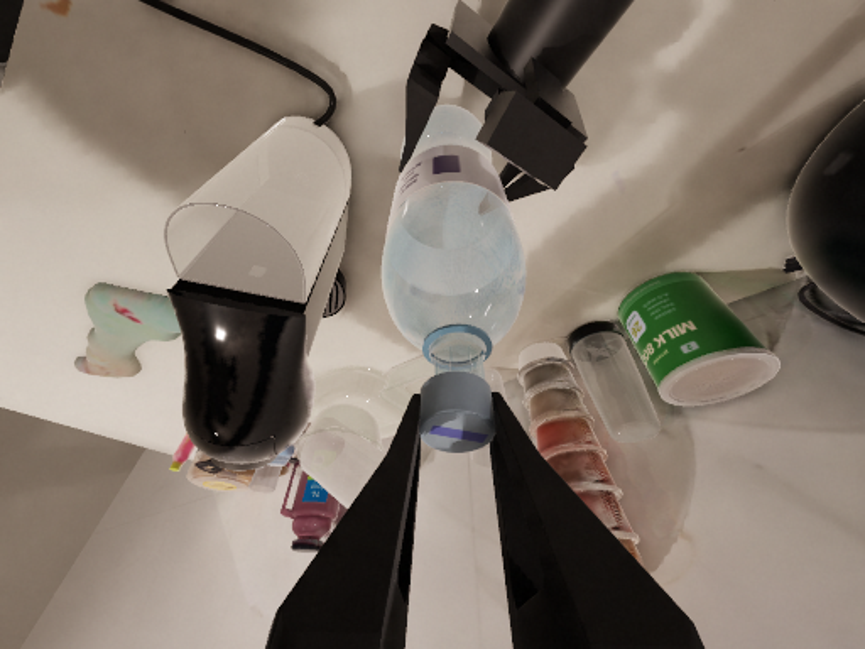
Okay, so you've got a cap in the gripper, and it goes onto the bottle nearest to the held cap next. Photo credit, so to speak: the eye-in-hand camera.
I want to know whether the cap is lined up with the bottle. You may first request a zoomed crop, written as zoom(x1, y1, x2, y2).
zoom(400, 320, 570, 490)
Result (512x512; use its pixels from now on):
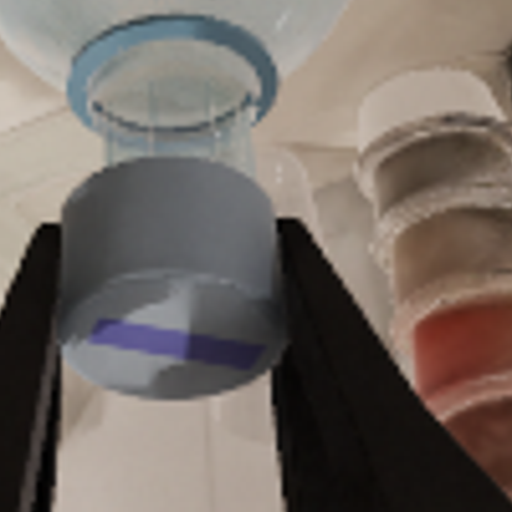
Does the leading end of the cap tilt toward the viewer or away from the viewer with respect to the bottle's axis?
away
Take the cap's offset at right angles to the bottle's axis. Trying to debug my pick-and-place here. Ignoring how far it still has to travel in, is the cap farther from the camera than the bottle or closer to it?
Closer
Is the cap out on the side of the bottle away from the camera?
No
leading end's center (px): (166,227)
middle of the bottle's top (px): (178,195)
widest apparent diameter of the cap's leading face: 218 px
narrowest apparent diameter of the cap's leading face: 135 px
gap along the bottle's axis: 8 mm
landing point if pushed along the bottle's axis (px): (164,174)
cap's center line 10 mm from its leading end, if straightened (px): (170,298)
